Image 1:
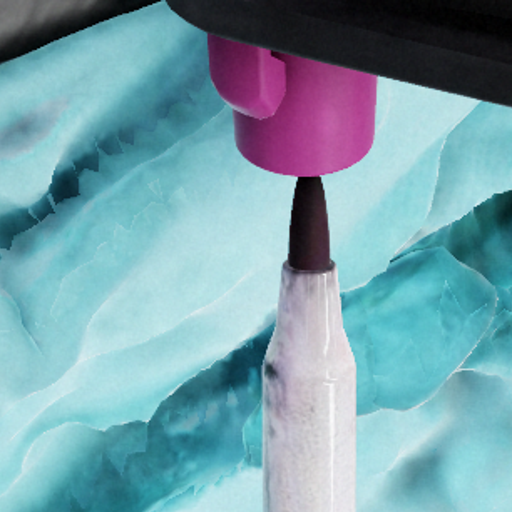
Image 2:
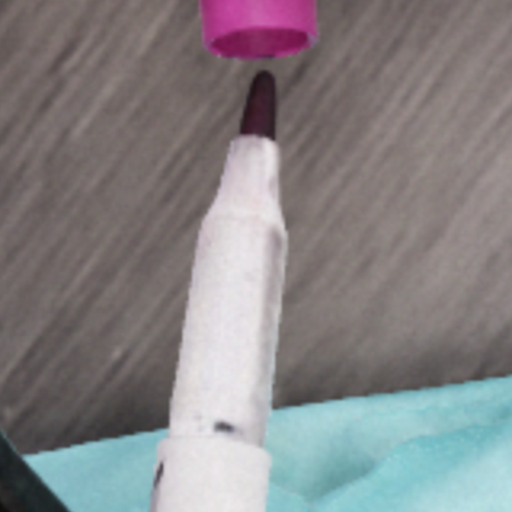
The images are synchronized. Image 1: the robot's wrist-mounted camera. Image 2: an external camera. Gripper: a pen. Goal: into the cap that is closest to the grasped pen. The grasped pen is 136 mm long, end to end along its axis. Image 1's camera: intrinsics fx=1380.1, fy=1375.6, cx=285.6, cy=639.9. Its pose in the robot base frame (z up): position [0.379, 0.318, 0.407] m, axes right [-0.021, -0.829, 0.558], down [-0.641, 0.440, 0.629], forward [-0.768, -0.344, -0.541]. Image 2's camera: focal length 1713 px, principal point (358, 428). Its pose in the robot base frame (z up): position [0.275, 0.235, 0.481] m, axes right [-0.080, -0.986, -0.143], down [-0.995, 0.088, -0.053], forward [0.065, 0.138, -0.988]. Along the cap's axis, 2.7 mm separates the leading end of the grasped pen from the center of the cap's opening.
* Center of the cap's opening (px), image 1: (304, 139)
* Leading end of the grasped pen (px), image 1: (309, 171)
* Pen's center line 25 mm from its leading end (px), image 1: (308, 455)
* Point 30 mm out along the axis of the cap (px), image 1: (305, 431)
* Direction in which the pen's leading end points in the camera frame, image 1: [-0.01, -0.82, -0.57]
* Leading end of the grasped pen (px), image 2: (265, 71)
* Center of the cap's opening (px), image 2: (260, 44)
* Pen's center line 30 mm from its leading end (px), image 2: (224, 379)
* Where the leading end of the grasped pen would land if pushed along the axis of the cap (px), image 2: (263, 43)
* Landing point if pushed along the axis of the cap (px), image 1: (309, 140)
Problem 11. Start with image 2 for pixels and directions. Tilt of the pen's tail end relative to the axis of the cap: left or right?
Left
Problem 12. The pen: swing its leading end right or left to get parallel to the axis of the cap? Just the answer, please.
Left
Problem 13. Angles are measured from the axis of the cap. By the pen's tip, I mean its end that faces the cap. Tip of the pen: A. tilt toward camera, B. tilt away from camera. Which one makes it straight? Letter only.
A
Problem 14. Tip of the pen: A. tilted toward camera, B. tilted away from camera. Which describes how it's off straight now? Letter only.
B
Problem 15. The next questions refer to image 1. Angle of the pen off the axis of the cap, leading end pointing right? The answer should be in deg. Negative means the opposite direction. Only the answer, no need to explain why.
0
